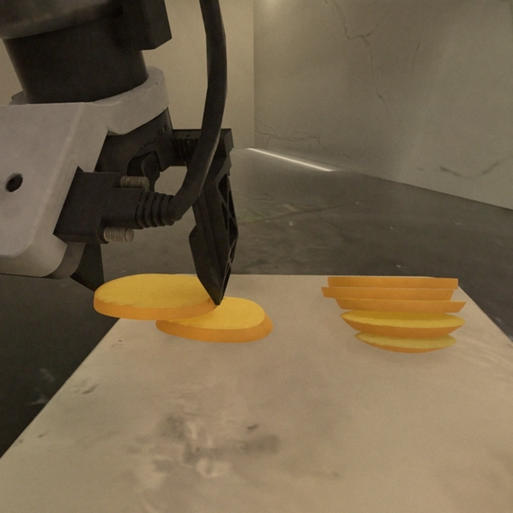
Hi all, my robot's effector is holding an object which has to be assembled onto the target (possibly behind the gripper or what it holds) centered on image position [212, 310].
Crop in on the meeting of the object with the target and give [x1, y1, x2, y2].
[0, 120, 310, 430]
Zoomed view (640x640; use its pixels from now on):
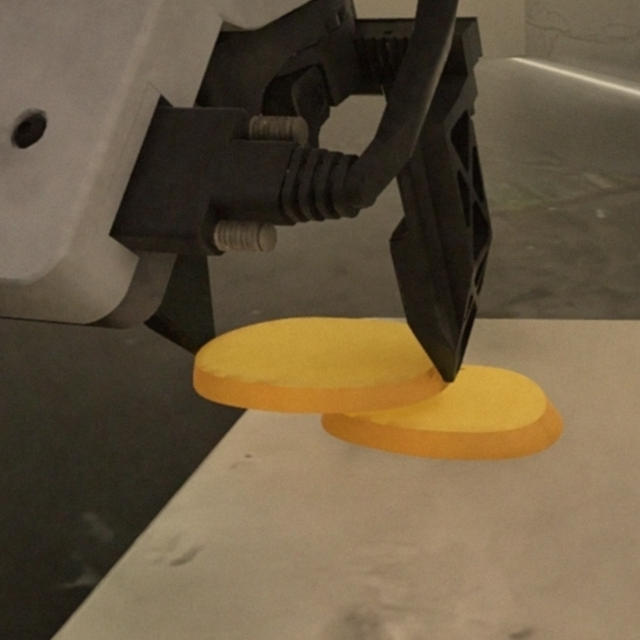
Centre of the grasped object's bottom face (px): (326, 371)
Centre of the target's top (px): (438, 393)
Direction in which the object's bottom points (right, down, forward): [0.03, 0.95, 0.31]
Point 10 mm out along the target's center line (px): (436, 358)
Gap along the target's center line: 0.5 cm
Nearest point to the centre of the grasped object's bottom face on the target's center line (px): (437, 375)
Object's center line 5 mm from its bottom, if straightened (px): (324, 353)
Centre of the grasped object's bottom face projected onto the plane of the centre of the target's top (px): (327, 388)
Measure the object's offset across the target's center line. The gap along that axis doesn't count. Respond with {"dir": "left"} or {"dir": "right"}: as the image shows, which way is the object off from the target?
{"dir": "left"}
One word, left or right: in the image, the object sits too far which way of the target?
left
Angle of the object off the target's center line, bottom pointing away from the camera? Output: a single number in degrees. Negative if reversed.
1.1
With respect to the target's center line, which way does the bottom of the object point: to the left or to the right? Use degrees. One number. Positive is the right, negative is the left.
1.3
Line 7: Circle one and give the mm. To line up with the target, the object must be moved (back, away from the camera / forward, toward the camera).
Forward, toward the camera, 10 mm
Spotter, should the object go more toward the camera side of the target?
Yes
